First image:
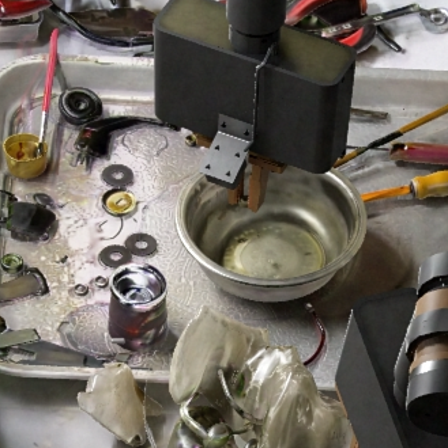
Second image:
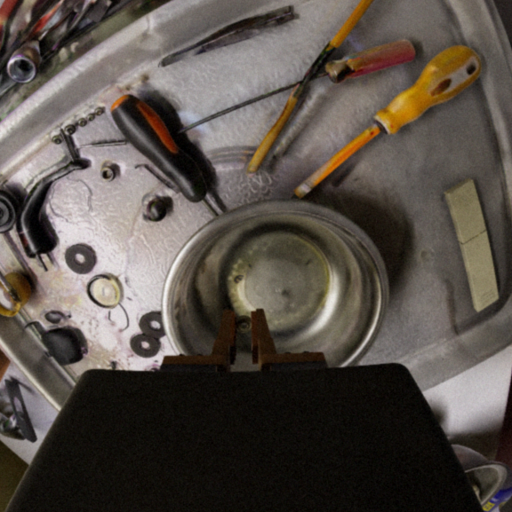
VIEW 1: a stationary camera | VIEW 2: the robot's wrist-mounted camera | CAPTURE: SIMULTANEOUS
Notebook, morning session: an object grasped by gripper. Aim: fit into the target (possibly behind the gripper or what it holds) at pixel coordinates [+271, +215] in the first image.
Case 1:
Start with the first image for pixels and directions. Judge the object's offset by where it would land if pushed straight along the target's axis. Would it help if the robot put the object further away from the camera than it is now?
No

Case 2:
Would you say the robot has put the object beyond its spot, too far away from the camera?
Yes

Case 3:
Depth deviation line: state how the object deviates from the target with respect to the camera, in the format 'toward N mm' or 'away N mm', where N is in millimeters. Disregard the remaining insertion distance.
away 8 mm

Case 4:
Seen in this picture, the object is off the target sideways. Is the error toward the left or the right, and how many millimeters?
Toward the left, 20 mm
